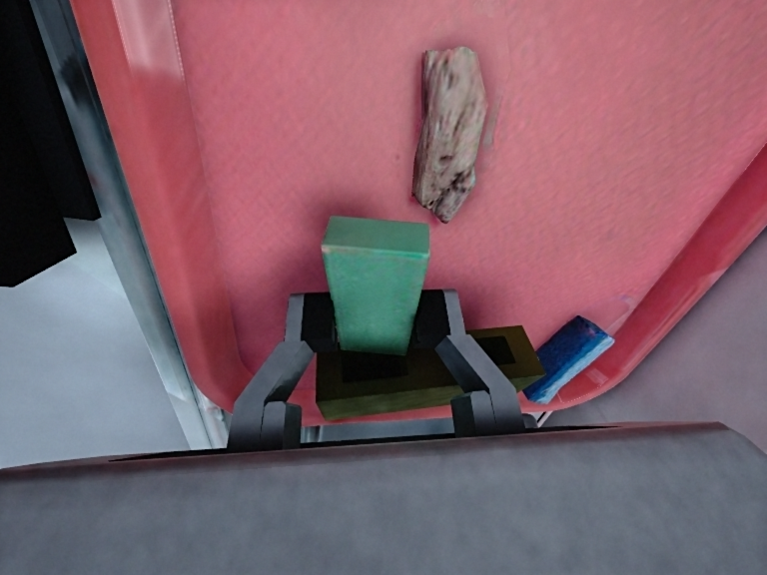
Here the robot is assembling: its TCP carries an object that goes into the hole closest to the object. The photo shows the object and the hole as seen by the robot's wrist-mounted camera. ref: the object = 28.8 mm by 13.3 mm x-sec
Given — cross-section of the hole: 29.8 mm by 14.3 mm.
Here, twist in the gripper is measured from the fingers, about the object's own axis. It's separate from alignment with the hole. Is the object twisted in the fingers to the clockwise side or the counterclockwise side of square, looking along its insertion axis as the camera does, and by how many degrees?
the clockwise side, 8 degrees
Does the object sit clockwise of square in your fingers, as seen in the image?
Yes
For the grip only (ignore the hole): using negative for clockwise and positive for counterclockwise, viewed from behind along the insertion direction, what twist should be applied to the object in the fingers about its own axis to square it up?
8°
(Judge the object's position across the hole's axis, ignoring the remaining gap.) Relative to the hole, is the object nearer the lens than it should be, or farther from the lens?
Farther
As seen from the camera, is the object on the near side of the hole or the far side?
far
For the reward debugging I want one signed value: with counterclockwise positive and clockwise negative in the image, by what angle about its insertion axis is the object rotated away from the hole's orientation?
-12°
